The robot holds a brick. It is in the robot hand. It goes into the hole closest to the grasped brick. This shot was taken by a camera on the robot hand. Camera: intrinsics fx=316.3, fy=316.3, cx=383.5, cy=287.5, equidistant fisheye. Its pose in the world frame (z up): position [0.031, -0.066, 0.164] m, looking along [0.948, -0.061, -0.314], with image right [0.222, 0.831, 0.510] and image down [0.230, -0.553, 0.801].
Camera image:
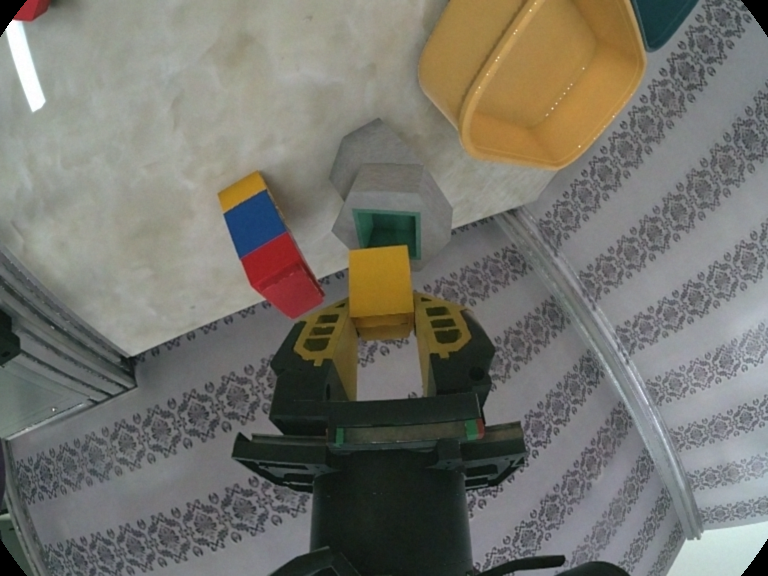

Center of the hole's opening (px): (388, 235)
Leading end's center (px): (380, 261)
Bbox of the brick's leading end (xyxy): [348, 245, 407, 276]
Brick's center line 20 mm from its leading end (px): (382, 293)
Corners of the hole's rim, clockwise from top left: (357, 212), (415, 215), (416, 256), (365, 252)
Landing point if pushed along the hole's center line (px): (388, 233)

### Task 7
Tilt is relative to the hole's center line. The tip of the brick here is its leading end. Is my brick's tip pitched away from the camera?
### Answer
No.

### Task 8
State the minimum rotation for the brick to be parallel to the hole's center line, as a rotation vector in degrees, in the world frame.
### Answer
[12, -14, -4]

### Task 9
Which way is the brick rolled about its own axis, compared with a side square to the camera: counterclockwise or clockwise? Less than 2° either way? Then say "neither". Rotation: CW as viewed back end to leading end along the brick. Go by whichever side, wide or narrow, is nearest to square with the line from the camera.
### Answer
Counterclockwise

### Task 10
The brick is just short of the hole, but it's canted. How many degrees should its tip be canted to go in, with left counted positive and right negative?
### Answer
-17°

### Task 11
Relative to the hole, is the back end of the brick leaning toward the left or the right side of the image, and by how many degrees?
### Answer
Toward the right side, 17 degrees

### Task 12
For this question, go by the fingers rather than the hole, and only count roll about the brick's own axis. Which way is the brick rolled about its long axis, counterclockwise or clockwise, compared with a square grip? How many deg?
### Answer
0°

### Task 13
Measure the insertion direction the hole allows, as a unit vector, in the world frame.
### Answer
[0.41, 0.57, -0.71]
